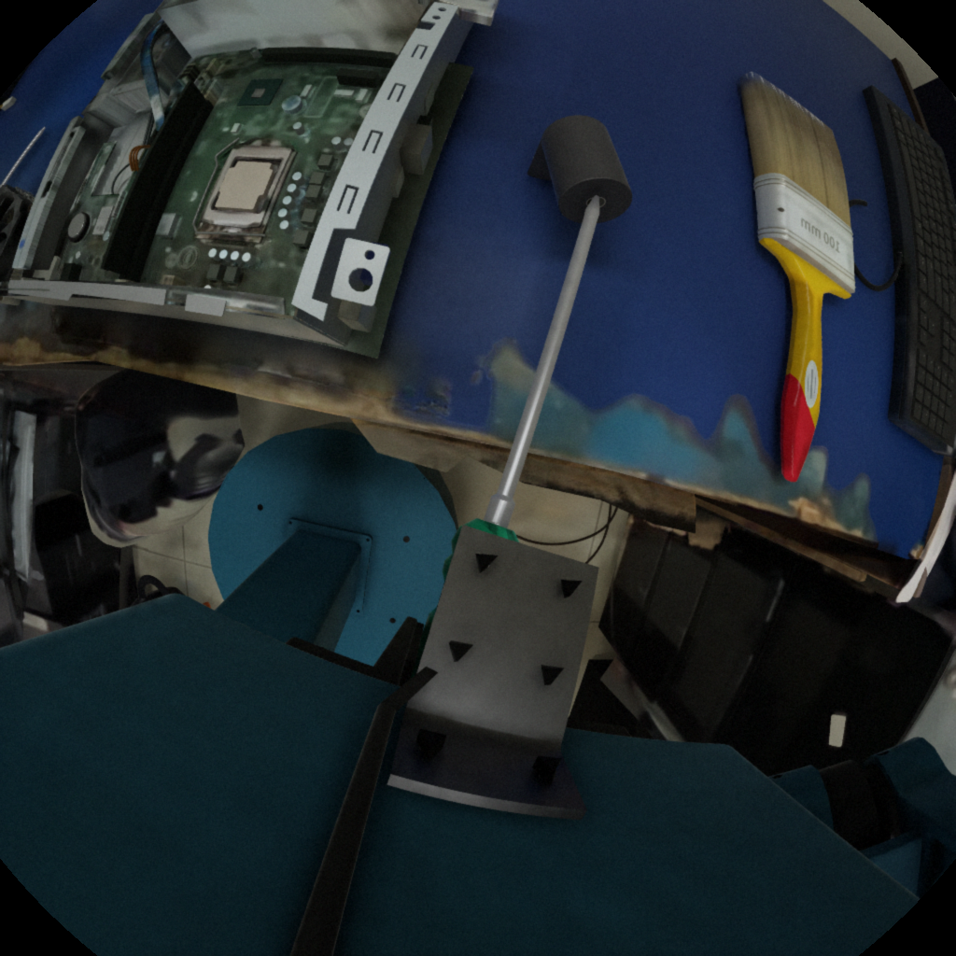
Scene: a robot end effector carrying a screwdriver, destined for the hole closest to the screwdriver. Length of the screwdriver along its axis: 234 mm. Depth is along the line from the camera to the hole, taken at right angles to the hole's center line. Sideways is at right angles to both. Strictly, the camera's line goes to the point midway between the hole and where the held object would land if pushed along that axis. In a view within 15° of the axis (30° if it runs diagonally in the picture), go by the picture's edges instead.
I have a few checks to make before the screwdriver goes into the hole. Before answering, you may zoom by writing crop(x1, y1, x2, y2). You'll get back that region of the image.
crop(570, 150, 670, 250)
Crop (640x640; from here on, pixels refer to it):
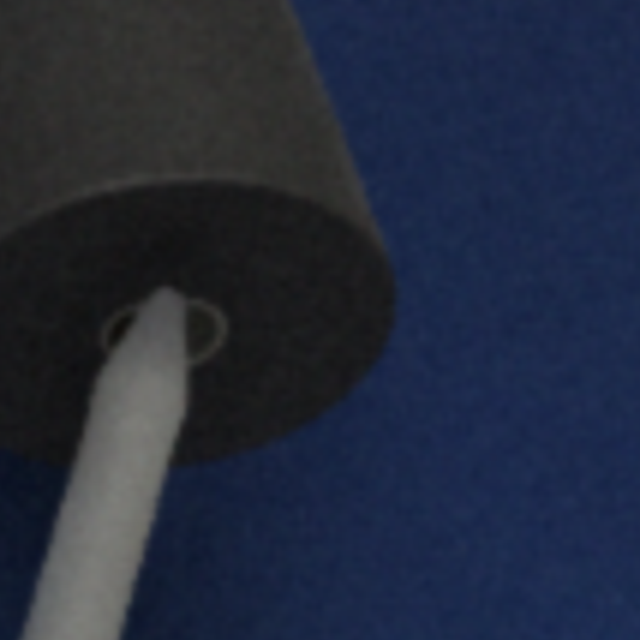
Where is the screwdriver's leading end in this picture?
(169, 294)
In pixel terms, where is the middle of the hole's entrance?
(163, 334)
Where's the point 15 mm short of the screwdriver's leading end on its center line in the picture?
(128, 434)
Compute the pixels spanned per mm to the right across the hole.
13.2
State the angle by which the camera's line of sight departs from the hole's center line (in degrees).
52
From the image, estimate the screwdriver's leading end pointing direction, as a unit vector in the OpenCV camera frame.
[0.32, -0.94, 0.06]
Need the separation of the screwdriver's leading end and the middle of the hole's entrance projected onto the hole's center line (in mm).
2.5
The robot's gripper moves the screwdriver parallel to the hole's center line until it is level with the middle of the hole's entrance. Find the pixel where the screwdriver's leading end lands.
(162, 269)
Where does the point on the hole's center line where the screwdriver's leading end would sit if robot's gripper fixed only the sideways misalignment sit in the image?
(170, 359)
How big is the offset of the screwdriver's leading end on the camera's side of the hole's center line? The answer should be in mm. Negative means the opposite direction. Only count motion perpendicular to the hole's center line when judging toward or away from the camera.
7.7
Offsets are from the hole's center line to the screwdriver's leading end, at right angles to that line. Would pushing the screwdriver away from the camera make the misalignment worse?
No
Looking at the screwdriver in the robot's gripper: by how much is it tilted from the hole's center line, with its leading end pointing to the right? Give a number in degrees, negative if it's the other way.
22
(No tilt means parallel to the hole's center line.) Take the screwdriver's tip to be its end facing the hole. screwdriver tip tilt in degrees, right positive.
22
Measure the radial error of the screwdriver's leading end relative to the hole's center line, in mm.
7.8
